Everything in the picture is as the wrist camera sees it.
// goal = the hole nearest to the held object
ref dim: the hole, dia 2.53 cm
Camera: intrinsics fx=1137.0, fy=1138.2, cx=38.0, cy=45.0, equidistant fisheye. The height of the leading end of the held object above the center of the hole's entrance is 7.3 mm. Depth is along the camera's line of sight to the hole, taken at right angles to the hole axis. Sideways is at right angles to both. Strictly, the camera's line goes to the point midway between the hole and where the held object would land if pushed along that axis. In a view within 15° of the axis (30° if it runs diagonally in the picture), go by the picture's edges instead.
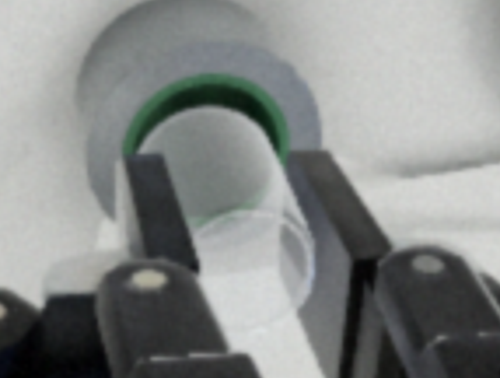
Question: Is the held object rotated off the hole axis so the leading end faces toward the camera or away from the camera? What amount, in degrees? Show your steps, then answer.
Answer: If it were straight, the held object would be seen about 30° from end-on
It's seen about 25° from end-on
Its tail end leans 30 - 25 = 5° toward the camera, so its leading end points away from the camera
Answer: away, 5°
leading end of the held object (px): (204, 175)
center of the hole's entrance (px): (206, 152)
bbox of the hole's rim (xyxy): [133, 83, 278, 217]
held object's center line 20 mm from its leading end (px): (226, 228)
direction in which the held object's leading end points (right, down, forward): [-0.03, -0.29, 0.96]
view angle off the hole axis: 29°
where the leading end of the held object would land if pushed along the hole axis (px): (196, 155)
